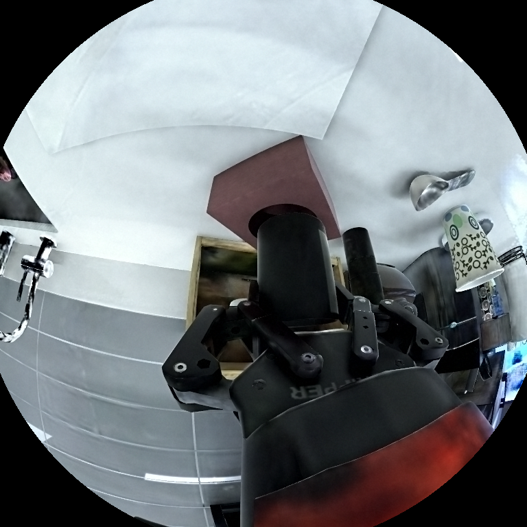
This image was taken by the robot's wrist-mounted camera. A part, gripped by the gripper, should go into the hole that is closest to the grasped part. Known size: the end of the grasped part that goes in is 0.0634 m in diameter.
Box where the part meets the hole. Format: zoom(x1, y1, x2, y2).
zoom(210, 170, 430, 390)
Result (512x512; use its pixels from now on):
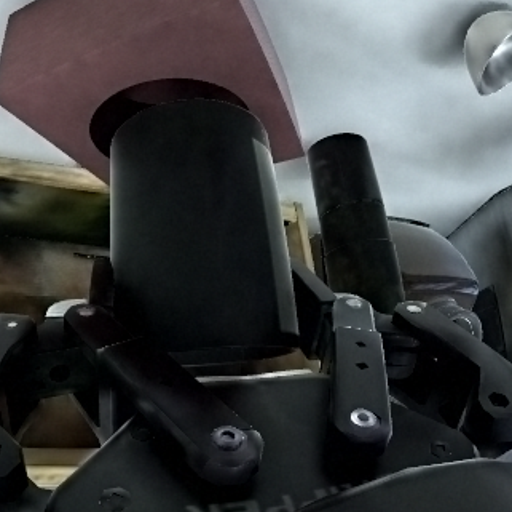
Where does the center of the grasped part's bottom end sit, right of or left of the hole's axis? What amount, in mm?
right, 6.7 mm
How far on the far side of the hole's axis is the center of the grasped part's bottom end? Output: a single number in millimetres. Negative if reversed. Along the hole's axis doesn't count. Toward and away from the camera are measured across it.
3.4
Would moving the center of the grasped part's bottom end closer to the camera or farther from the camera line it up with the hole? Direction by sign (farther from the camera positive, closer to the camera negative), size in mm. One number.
-3.4
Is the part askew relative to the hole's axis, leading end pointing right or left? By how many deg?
0°
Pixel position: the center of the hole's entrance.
(171, 131)
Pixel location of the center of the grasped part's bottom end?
(189, 143)
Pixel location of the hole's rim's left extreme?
(90, 139)
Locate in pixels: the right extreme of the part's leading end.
(265, 138)
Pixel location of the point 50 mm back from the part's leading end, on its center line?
(199, 264)
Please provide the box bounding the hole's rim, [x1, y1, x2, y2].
[89, 78, 252, 171]
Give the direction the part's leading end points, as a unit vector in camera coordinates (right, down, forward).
[-0.02, -0.92, 0.39]
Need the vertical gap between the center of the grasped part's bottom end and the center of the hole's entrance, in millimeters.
4.1 mm
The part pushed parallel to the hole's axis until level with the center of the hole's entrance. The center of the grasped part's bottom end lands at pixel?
(188, 135)
